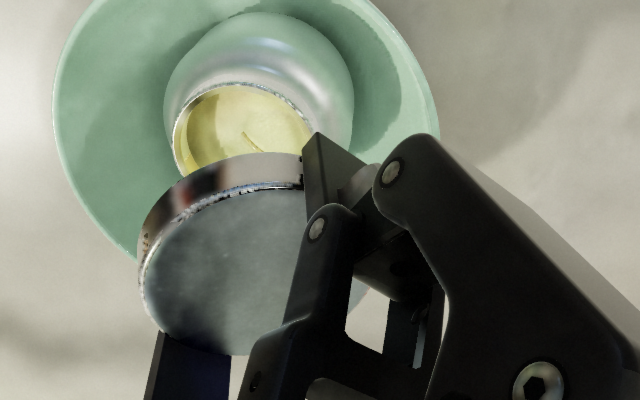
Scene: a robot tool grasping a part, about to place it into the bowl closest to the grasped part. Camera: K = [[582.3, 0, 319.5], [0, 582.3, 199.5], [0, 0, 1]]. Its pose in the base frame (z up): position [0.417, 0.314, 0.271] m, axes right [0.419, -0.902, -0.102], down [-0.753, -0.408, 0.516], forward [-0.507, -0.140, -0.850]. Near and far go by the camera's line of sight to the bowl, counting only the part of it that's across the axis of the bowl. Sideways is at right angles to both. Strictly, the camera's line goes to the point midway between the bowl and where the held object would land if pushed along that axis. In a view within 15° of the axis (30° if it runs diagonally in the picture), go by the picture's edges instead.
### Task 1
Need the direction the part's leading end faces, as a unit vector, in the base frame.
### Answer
[-0.01, 0.36, -0.93]
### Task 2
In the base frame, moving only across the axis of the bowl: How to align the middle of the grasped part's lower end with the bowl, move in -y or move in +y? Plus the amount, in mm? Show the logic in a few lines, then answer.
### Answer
Move right ≈ -15.0 mm, along [0.05, -1.00, 0.00]
Move away from the camera ≈ 15.5 mm, along [-1.00, -0.05, 0.00]
y: -15.0 × -1.0 + 15.5 × -0.05 = 14.2 mm
Answer: +y, 14.2 mm
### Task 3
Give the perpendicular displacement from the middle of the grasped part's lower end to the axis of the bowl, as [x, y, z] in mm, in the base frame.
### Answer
[-16.2, 14.3, 0.0]
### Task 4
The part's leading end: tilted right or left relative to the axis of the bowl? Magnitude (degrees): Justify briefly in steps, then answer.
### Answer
Leading end at (257, 246)
10 mm back along its center line: (263, 272)
If it were straight, that would be at (249, 268)
The difference has a component of 13.8 px right
At about 3.79 px/mm, that's 13.8 / 3.79 = 3.6 mm
Its back end leans asin(3.6 / 10) = 21° that way, so its leading end points left
Answer: left, 21°
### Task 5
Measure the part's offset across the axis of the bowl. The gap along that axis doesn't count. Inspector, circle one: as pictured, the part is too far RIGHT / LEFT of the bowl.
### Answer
Right
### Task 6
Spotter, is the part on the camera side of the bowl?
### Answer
Yes
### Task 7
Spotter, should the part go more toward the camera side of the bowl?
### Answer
No
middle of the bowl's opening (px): (242, 159)
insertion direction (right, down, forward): [0.10, -0.52, 0.85]
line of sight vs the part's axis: 44°
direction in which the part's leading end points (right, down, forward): [-0.24, -0.62, 0.75]
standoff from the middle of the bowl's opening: 67.9 mm
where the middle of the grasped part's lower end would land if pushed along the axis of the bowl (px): (292, 141)
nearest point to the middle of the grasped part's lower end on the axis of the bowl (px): (191, 266)
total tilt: 21°
